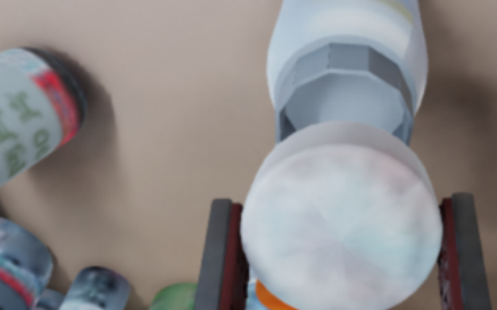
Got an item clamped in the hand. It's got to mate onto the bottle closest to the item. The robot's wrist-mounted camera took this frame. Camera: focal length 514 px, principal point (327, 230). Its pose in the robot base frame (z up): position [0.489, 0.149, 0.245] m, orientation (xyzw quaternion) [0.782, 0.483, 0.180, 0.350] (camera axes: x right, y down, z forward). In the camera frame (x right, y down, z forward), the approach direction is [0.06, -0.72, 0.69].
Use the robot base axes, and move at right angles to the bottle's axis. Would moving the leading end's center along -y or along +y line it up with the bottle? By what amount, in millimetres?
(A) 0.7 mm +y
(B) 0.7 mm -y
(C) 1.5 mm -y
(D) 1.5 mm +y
A

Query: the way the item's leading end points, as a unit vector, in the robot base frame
[0.25, -0.14, -0.96]

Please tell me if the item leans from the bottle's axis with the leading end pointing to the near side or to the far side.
Far side

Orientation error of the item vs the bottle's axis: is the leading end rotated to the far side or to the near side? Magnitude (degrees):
Far side, 17°

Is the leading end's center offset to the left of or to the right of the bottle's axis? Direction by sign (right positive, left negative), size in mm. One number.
+1.0

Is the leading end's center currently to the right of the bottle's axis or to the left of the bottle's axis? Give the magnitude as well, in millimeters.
Right, 1.0 mm

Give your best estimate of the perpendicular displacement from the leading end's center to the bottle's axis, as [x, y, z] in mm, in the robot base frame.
[-3.2, 0.7, 0.0]

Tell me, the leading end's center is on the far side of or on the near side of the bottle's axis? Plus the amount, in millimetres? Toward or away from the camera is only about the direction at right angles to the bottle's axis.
Far side, 3.2 mm

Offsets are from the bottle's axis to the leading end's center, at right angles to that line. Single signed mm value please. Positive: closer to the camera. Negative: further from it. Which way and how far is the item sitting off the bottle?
-3.2

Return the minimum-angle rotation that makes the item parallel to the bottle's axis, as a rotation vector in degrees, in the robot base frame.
[8, 15, 0]
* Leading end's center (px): (342, 206)
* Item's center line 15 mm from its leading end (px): (340, 232)
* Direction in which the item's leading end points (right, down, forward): [0.05, -0.49, 0.87]
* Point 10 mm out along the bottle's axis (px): (341, 151)
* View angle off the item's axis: 27°
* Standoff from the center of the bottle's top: 31.6 mm
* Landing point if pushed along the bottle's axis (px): (345, 140)
